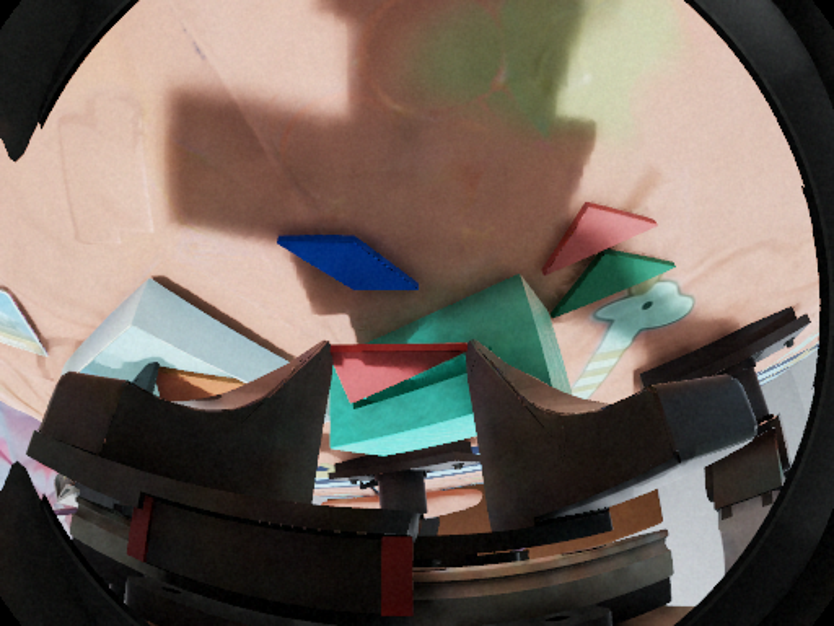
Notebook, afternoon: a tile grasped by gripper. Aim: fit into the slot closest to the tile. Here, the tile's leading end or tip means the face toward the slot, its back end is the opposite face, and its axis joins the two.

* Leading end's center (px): (400, 378)
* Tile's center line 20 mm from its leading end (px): (369, 365)
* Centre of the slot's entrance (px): (414, 382)
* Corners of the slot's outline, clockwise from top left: (352, 395), (491, 345), (494, 363), (353, 409)
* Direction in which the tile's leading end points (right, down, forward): [0.70, 0.41, 0.58]
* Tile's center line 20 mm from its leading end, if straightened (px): (373, 368)
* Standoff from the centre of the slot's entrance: 7 mm
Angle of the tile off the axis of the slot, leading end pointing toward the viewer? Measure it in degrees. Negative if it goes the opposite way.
10.4
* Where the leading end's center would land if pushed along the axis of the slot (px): (409, 381)
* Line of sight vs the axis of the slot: 39.4°
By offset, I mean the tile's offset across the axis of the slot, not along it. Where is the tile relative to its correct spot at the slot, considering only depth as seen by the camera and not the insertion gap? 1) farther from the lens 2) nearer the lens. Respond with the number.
1
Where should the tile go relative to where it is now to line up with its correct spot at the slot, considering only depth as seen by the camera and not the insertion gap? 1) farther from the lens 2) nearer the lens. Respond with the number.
2
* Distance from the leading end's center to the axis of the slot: 3 mm
